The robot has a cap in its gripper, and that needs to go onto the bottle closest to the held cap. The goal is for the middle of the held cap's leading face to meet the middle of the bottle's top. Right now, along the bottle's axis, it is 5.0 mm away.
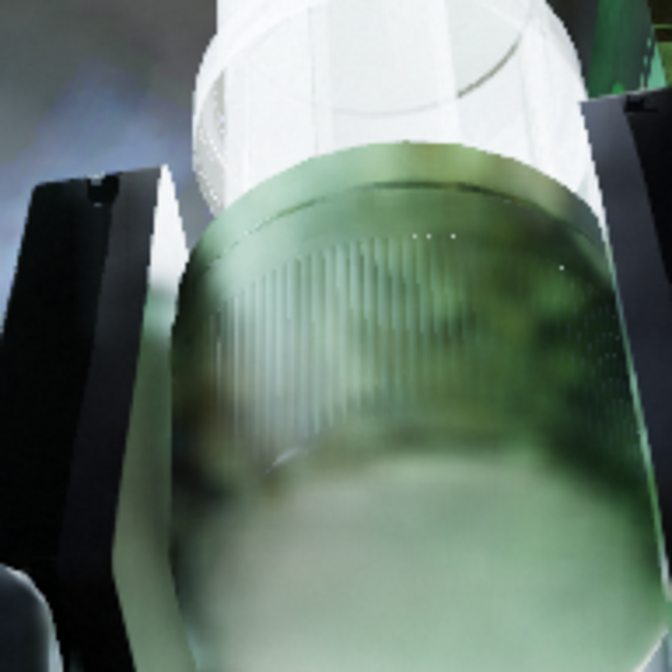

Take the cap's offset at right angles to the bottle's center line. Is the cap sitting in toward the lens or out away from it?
in

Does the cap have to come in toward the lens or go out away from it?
out

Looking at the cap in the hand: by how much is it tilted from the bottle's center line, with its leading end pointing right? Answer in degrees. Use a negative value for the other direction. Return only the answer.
0
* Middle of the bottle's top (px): (403, 270)
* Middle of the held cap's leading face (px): (403, 312)
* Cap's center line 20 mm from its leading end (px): (424, 612)
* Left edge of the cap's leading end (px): (174, 330)
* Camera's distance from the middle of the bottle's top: 14.0 cm
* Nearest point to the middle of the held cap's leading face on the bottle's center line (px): (408, 335)
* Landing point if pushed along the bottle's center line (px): (397, 248)
